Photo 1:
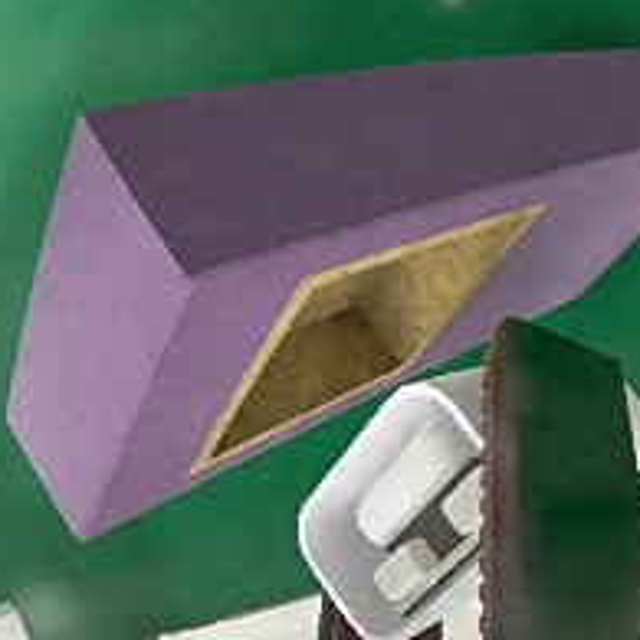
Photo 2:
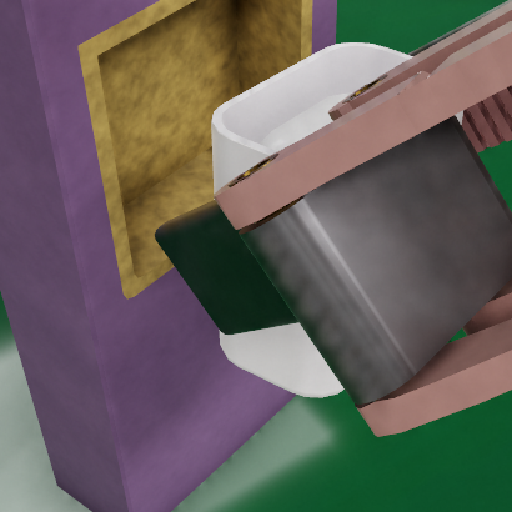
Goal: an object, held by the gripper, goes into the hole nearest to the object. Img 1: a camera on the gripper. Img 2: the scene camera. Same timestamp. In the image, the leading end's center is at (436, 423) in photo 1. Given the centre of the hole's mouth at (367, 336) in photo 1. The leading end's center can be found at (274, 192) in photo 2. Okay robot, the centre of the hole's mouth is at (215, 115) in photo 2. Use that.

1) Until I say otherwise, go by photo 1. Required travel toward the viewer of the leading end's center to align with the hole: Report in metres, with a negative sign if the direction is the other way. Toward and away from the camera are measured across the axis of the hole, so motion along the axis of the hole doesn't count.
+0.0067
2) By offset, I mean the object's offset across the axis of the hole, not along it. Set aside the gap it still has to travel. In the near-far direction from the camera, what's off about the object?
It's too far from the camera.
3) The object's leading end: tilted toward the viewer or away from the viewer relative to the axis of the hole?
Away
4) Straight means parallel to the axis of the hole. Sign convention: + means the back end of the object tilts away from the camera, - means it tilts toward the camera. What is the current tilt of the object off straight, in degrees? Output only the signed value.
-7
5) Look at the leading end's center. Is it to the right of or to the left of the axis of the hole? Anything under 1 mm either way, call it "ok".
ok
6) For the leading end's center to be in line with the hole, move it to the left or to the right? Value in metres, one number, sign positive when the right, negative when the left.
-0.0004
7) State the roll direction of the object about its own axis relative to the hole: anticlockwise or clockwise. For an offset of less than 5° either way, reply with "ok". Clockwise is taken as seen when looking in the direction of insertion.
Clockwise
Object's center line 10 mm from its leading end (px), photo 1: (471, 468)
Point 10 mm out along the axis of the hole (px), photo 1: (402, 382)
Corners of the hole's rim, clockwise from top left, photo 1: (313, 287), (531, 213), (402, 367), (206, 461)
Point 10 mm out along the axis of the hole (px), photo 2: (257, 139)
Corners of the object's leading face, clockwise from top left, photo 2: (204, 113), (337, 40), (327, 252), (211, 342)
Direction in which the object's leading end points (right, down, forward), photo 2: [-0.87, -0.39, 0.31]
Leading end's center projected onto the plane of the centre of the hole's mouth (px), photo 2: (199, 149)
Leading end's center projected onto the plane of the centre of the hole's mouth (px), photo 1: (375, 342)
